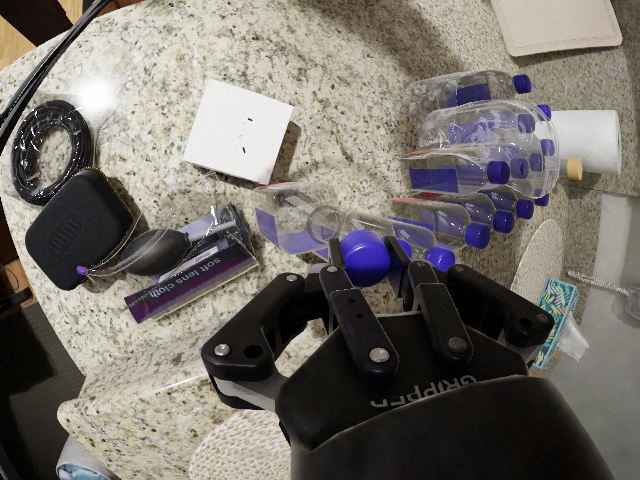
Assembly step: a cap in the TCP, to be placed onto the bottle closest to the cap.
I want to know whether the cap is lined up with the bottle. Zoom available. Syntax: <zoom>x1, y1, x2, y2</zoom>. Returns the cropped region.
<zoom>290, 210, 410, 330</zoom>
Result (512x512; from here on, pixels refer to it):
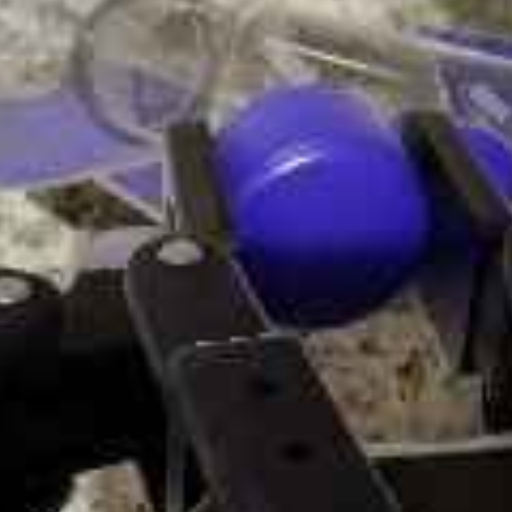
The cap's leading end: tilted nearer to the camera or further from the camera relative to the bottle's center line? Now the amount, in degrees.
Further, 15°
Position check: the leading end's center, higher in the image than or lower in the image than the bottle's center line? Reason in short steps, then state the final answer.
Leading end at (300, 181), bottle at (198, 81)
Gap along the axis ≈ 35.7 mm
Pushed straight on, it lands at (191, 131)
Its miss has a component of 49.6 px toward the bottom of the picture
Scale that way ≈ 5.8 px/mm
Offset = 49.6 / 5.8 = 8.6 mm
Final answer: Lower
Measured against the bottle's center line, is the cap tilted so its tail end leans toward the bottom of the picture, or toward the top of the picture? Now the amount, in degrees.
Down, 18°
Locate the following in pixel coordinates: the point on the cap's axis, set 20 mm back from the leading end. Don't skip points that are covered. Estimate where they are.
(327, 246)
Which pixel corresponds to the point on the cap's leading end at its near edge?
(211, 136)
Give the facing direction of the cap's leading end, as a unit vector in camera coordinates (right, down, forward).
[-0.05, -0.40, 0.92]
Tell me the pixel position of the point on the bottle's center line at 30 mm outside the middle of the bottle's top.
(289, 114)
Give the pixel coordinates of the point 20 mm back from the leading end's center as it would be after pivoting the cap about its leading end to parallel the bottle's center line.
(379, 216)
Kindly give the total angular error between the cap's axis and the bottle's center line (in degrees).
23°
